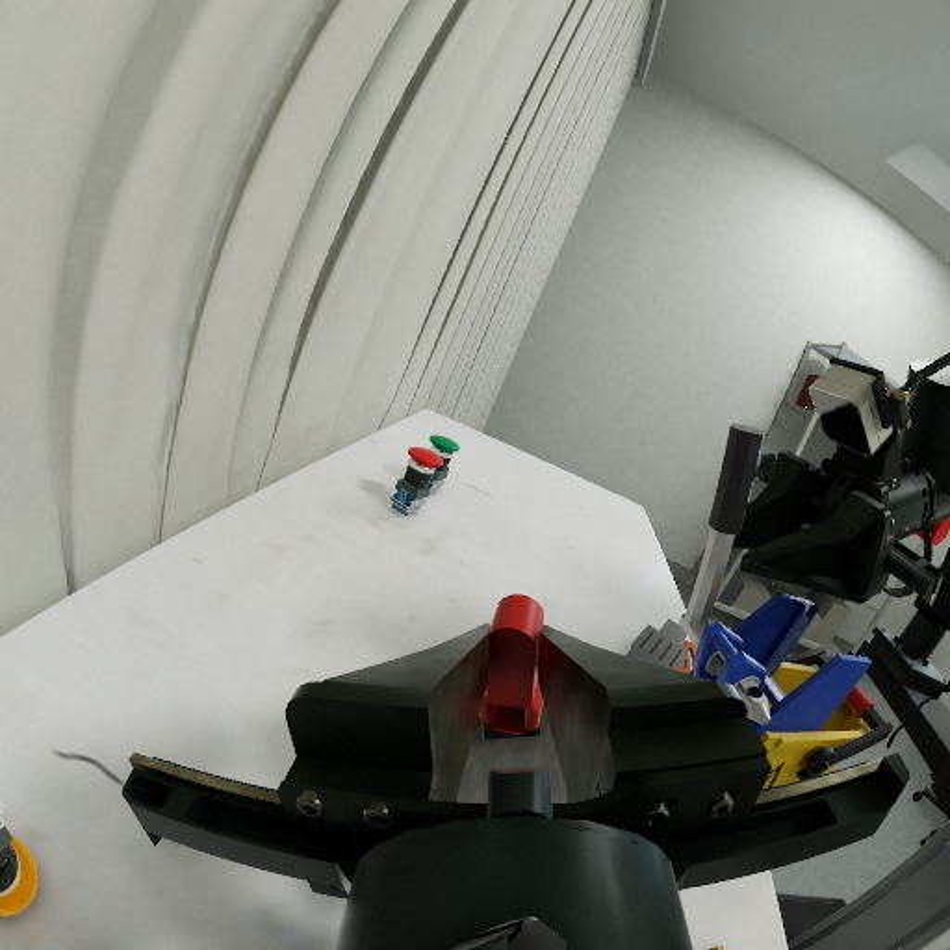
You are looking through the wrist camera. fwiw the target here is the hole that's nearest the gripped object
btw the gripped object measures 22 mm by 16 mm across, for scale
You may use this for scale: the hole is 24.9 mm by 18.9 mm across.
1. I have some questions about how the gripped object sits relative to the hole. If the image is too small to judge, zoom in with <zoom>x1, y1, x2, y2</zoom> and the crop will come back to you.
<zoom>400, 600, 600, 800</zoom>
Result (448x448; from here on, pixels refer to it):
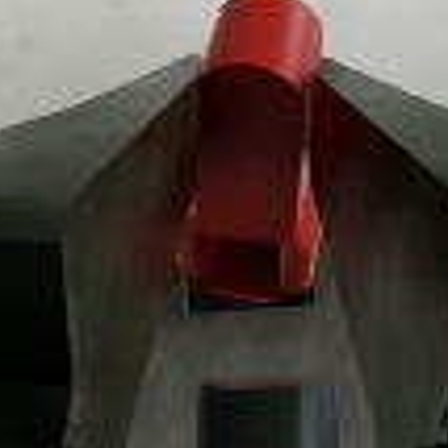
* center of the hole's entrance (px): (251, 258)
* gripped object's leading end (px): (250, 265)
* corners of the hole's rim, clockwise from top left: (177, 213), (316, 202), (327, 302), (182, 314)
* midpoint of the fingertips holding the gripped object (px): (253, 72)
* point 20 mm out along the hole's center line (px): (252, 232)
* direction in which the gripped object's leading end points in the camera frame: [0.02, 0.89, 0.46]
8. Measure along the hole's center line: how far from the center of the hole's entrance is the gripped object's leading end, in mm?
Can't tell exactly from nearly end-on: probably 0 to 10 mm. A look from the side would settle it.
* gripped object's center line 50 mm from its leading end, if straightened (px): (253, 189)
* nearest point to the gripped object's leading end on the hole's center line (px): (251, 254)
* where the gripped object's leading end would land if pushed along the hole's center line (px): (250, 269)
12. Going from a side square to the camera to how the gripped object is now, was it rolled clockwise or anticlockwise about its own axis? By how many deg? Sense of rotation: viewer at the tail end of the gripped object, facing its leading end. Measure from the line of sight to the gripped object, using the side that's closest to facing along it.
clockwise, 9 deg
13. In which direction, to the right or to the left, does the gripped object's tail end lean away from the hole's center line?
right
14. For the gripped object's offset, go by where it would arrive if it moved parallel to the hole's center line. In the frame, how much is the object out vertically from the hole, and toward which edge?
2 mm, toward the bottom edge
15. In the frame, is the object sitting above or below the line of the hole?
Below
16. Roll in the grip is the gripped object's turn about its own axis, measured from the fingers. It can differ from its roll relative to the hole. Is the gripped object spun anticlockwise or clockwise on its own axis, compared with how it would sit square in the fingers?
clockwise
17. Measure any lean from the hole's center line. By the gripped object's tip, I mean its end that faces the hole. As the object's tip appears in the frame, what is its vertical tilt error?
Tip tilted down
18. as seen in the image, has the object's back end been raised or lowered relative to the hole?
it's been raised.
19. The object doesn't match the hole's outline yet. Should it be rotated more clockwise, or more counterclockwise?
It should be rotated more counterclockwise.
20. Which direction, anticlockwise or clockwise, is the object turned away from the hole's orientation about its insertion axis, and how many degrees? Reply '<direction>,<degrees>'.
clockwise,16
